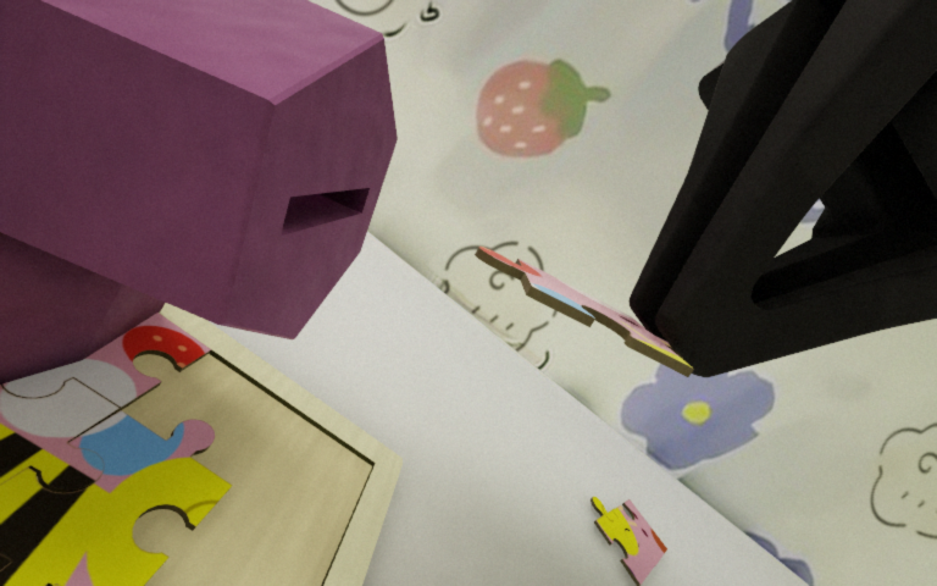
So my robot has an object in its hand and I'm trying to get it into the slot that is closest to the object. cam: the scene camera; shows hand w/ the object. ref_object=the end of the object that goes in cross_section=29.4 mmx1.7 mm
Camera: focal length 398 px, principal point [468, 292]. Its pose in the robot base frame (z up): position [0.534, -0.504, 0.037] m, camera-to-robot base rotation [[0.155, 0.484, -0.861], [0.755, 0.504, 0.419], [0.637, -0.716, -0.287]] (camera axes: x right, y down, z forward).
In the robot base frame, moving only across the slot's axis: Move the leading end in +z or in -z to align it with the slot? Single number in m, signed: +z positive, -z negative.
-0.0029
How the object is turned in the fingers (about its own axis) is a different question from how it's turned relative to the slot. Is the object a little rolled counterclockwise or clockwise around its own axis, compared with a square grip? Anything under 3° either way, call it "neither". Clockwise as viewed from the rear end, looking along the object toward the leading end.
Counterclockwise
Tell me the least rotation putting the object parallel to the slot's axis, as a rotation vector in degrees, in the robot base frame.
[4, -1, -3]
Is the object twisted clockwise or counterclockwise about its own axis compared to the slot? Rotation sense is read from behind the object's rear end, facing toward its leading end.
Clockwise
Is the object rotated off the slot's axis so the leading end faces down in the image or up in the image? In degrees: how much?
3° up
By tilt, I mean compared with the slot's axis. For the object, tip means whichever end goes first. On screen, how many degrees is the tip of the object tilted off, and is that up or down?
3°, up
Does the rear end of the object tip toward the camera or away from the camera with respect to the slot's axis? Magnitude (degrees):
4° away
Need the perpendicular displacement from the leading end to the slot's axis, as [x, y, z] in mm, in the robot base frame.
[1.1, 0.6, -2.9]
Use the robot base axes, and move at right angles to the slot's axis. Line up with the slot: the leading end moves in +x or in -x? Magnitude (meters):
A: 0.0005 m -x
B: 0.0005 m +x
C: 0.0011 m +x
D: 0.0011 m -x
C
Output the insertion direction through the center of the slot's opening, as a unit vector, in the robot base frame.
[-0.32, -0.90, -0.29]
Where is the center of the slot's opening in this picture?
[334, 206]
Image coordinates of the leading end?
[476, 250]
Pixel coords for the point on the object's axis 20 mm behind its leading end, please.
[568, 297]
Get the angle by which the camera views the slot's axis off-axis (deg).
70
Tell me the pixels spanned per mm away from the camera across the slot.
2.0
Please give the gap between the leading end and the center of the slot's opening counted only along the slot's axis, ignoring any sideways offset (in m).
0.0278
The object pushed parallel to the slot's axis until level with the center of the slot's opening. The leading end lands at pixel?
[340, 191]
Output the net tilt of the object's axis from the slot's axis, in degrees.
5
